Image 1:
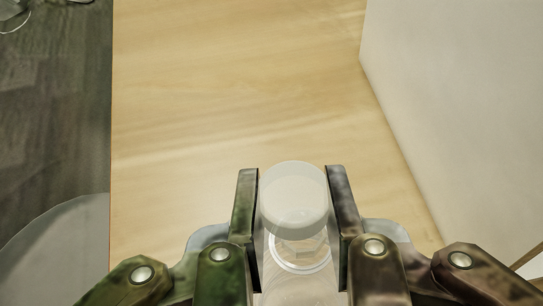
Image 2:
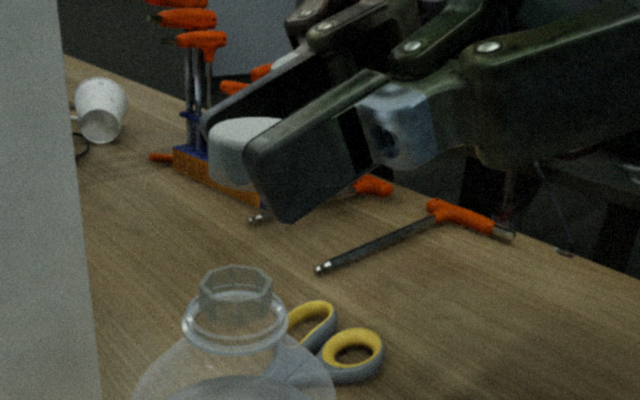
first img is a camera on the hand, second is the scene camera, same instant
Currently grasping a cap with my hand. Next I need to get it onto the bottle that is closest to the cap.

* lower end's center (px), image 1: (294, 206)
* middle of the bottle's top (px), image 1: (302, 230)
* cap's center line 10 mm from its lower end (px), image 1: (293, 192)
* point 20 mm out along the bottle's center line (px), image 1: (302, 209)
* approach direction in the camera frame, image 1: [0.06, 0.55, 0.83]
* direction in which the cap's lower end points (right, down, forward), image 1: [0.07, 0.56, 0.82]
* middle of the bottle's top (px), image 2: (236, 282)
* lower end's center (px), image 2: (259, 172)
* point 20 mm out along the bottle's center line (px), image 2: (236, 216)
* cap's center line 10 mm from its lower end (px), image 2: (260, 134)
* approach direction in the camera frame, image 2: [-0.06, 0.92, 0.38]
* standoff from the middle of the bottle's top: 33 mm
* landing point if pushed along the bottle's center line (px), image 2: (257, 283)
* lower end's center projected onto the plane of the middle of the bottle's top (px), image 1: (295, 241)

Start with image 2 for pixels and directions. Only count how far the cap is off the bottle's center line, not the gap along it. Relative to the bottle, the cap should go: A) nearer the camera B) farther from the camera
B

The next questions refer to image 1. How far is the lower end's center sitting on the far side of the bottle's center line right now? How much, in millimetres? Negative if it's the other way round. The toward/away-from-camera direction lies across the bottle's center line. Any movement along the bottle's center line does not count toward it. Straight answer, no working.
-5
